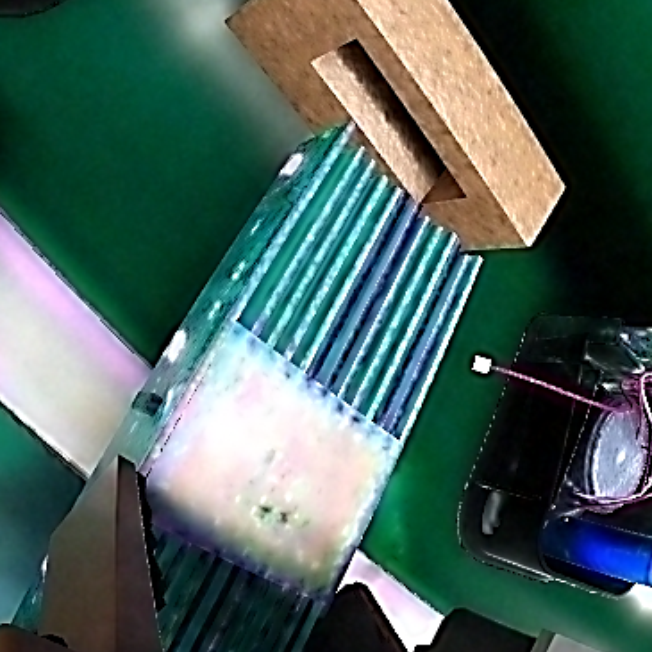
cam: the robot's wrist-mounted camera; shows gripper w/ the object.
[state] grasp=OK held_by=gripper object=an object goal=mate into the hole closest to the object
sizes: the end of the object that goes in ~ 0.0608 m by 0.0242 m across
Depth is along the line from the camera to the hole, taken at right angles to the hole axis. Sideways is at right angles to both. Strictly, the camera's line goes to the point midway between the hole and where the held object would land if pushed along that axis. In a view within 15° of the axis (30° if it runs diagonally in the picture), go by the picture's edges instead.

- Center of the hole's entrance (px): (390, 128)
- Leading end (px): (396, 200)
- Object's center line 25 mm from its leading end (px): (360, 267)
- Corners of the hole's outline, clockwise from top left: (309, 62), (356, 38), (469, 197), (418, 204)
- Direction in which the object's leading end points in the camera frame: [0.41, -0.79, 0.45]
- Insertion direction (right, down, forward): [0.55, -0.71, 0.44]
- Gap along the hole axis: 2.17 cm
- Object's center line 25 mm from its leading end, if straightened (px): (347, 260)
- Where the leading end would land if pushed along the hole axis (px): (433, 154)
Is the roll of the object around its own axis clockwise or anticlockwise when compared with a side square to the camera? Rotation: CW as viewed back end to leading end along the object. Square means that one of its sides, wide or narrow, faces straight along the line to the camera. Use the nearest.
Clockwise
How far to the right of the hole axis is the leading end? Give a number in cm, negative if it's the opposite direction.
+1.55
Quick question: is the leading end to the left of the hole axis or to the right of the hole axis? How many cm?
1.55 cm right
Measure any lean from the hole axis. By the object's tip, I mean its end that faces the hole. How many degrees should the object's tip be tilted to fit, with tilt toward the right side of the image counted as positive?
9°
